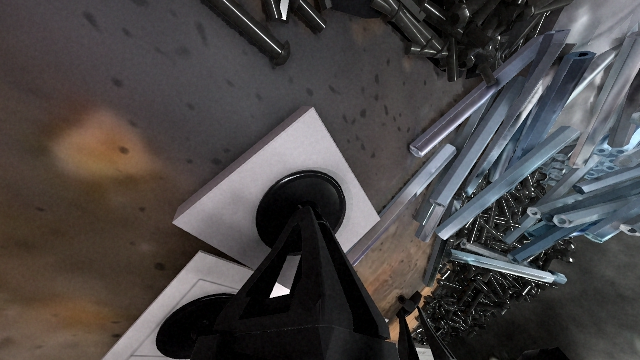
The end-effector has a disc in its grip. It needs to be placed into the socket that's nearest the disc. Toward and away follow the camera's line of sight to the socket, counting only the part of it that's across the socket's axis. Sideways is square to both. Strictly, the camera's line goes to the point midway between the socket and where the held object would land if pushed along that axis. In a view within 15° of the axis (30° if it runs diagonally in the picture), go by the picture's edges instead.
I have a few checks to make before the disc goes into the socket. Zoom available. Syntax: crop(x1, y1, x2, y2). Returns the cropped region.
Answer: crop(220, 120, 410, 310)
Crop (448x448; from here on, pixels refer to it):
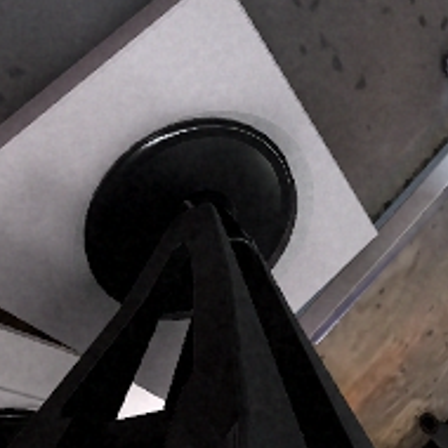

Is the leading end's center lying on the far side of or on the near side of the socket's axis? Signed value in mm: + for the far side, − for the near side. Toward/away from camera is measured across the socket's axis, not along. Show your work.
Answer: Leading end at [196, 219], socket at [207, 232]
Gap along the axis ≈ 0.7 mm
Pushed straight in, it lands at [196, 218]
Its miss has a component of 18.8 px to the near side
Scale that way ≈ 2.2 px/mm
Offset = 18.8 / 2.2 = 8.5 mm
Answer: -8.5

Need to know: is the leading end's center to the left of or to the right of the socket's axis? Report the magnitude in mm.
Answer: left, 0.4 mm
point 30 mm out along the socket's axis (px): [245, 284]
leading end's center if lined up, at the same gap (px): [208, 233]
